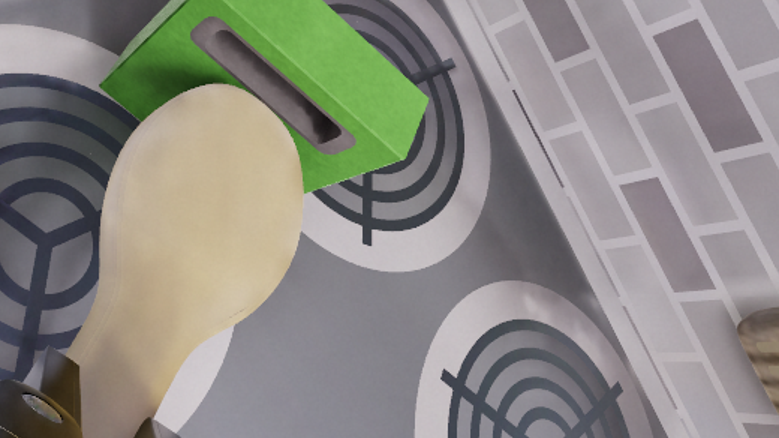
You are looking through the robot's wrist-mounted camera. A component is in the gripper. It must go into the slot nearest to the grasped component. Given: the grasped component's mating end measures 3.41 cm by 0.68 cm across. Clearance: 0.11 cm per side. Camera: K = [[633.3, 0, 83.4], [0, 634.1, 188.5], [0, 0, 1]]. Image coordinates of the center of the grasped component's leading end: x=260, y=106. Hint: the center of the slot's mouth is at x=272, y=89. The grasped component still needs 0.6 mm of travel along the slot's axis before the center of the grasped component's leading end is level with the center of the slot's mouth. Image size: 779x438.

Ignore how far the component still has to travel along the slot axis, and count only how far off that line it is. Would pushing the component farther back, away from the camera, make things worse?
Yes

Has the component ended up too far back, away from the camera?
Yes

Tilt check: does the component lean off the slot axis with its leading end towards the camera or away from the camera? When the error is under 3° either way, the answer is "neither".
neither

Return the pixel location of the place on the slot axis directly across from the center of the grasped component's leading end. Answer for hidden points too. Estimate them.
x=271, y=90

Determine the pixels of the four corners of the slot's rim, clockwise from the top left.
x=200, y=45, x=223, y=25, x=346, y=133, x=317, y=146

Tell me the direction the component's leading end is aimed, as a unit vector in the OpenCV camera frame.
[0.51, -0.77, 0.40]

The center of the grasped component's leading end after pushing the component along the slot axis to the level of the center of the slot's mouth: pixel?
x=261, y=104

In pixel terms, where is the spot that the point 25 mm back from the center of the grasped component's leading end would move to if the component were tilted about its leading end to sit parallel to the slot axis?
x=214, y=188

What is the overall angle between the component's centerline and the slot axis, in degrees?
1°
